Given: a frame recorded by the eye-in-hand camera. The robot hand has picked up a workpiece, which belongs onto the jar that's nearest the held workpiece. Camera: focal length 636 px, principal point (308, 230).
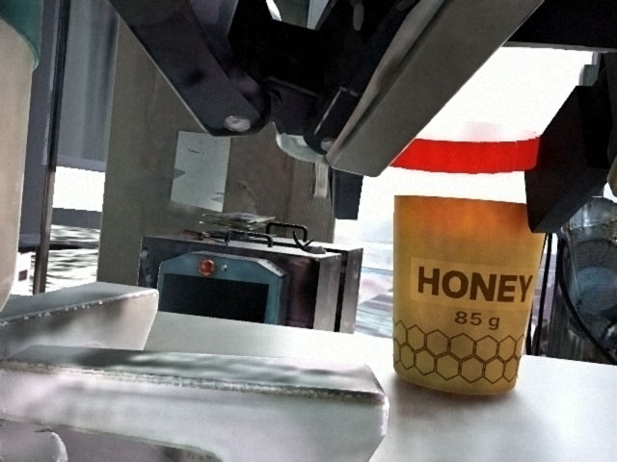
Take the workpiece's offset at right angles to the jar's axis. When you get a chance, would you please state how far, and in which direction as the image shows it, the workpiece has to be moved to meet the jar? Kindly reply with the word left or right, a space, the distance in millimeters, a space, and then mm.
right 9.1 mm

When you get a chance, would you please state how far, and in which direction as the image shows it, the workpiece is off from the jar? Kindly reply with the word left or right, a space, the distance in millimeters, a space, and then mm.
left 9.1 mm

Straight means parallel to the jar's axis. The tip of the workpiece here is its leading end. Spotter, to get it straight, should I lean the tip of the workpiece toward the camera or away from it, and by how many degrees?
Toward the camera, 15°

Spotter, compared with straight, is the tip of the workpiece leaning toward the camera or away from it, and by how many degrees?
Away from the camera, 15°
